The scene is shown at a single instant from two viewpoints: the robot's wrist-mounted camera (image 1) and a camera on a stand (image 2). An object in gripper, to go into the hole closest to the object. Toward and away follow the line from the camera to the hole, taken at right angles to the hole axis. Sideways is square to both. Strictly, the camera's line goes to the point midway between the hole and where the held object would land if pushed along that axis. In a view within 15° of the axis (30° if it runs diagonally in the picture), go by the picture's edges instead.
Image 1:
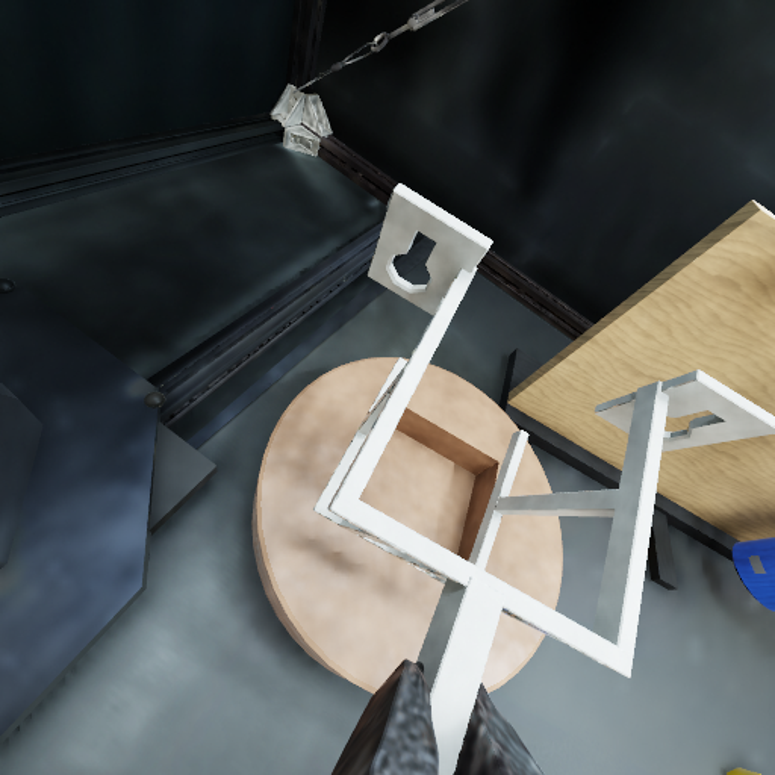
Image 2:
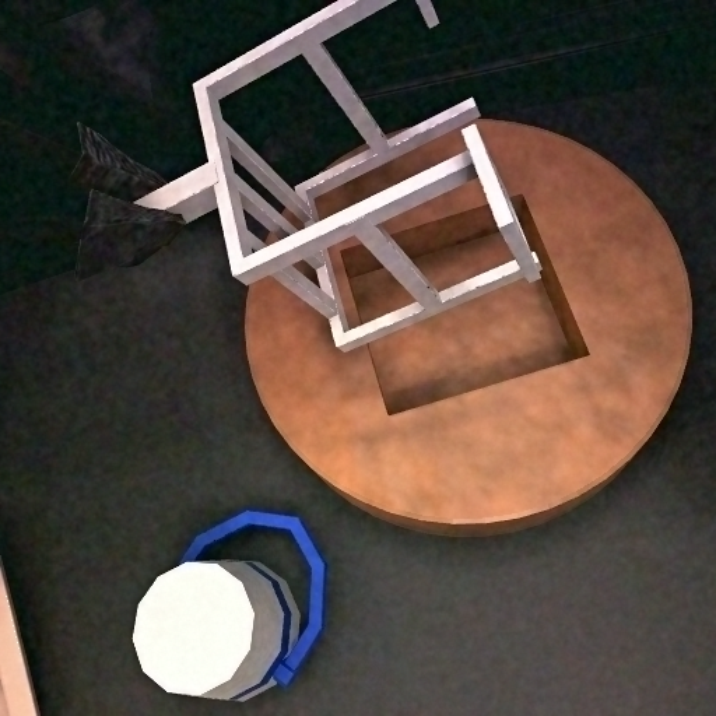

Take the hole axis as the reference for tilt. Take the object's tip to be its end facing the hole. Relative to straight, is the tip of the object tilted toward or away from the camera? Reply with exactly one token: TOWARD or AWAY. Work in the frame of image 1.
AWAY
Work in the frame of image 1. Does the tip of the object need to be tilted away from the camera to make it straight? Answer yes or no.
no
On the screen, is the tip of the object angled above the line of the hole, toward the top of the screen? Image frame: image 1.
Yes
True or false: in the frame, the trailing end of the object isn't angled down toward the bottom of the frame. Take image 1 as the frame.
False
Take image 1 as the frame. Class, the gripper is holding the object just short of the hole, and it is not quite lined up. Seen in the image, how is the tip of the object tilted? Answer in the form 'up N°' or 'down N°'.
up 7.2°
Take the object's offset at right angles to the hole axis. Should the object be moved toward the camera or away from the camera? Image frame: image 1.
away from the camera
